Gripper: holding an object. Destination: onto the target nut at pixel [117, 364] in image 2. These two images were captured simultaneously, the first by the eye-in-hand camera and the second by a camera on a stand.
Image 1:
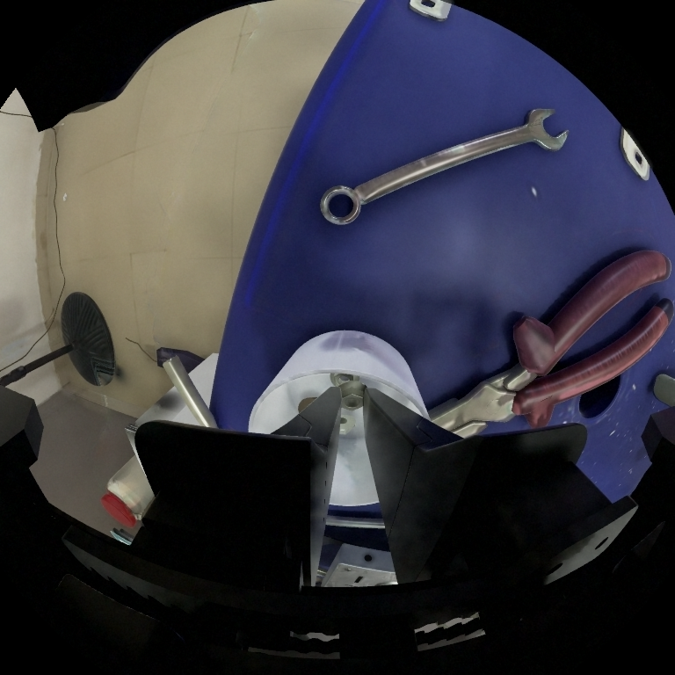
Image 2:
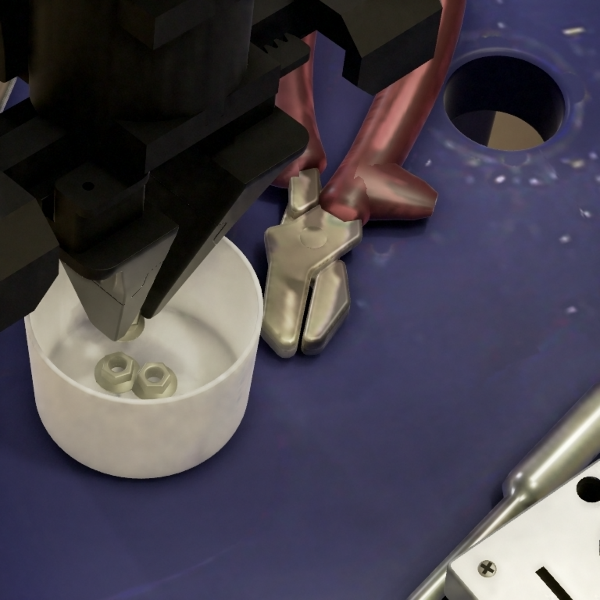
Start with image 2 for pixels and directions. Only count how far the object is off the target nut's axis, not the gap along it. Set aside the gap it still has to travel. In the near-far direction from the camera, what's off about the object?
It's too far from the camera.

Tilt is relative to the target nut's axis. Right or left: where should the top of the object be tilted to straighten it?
left

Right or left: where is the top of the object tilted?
right

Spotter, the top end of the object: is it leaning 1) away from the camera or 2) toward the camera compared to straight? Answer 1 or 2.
2
